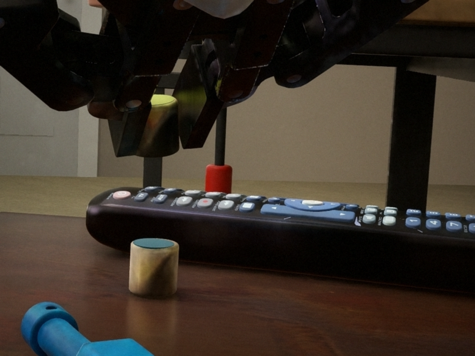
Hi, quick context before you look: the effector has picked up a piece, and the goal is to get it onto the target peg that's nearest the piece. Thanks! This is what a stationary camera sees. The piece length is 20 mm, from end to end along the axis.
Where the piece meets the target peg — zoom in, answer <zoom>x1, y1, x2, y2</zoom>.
<zoom>0, 40, 260, 300</zoom>
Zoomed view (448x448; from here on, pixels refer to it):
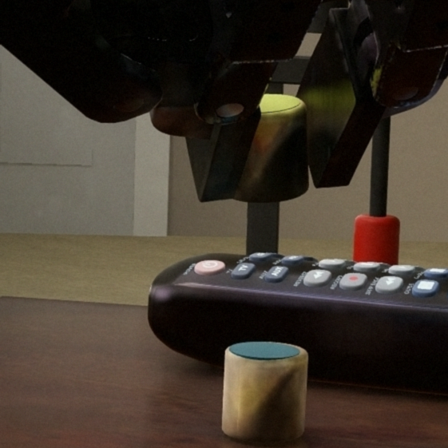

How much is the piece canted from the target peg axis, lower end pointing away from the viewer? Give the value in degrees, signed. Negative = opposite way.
11

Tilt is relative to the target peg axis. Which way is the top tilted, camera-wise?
Toward the camera.

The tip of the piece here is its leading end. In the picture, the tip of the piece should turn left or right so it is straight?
left

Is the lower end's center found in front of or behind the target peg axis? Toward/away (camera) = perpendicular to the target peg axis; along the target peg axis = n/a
In front

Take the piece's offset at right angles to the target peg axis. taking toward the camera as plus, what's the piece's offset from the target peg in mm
+2.8 mm

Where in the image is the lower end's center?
(265, 191)

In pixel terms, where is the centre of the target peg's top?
(267, 348)

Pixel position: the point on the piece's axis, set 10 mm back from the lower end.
(264, 146)

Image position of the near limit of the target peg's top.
(266, 357)

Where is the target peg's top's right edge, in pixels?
(308, 350)

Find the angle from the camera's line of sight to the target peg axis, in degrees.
78 deg

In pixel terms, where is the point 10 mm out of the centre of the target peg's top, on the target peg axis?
(269, 303)

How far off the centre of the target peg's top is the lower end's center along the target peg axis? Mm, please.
34.9 mm

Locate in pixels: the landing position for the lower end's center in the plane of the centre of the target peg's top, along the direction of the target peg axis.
(258, 350)
